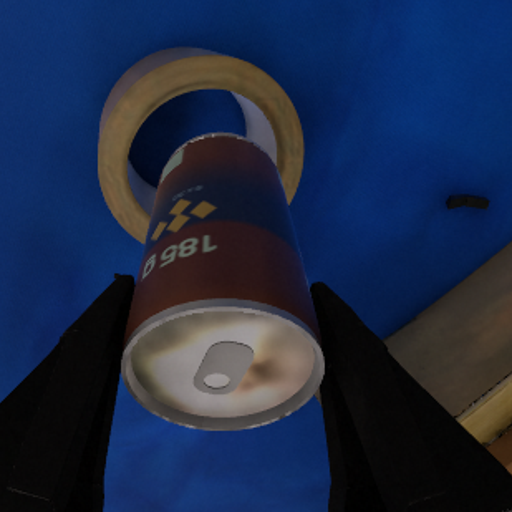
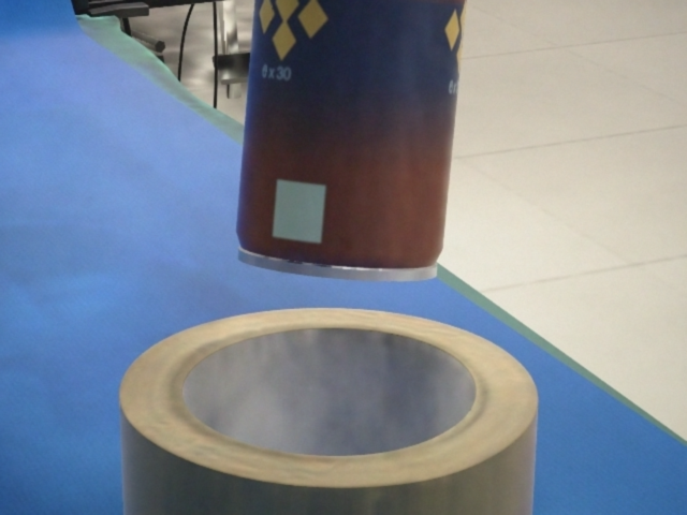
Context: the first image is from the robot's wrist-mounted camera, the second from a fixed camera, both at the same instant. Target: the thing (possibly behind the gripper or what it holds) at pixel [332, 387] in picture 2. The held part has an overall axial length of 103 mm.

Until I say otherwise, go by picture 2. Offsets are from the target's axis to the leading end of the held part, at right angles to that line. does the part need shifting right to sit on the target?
no
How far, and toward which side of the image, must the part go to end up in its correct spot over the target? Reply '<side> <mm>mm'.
left 0.7mm
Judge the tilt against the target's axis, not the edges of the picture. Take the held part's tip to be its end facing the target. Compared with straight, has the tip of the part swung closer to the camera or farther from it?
closer
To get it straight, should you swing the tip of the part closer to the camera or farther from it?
farther
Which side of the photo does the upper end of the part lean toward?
The right.
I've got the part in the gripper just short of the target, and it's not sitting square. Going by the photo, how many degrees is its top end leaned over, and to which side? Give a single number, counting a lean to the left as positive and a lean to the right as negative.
-4°
